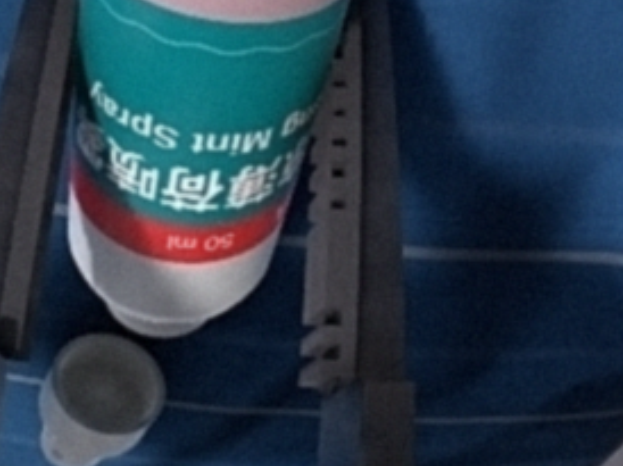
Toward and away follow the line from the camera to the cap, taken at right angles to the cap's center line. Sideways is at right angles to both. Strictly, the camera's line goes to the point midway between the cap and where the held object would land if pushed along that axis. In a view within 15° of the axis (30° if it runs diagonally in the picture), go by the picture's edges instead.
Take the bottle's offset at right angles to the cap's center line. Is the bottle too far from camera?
Yes
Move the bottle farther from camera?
No
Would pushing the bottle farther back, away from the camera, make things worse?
Yes
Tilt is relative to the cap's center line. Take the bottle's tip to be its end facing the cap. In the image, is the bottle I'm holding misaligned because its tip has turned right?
Yes
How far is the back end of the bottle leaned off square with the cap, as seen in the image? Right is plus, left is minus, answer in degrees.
-11°
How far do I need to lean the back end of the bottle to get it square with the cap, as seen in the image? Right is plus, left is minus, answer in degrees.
11°
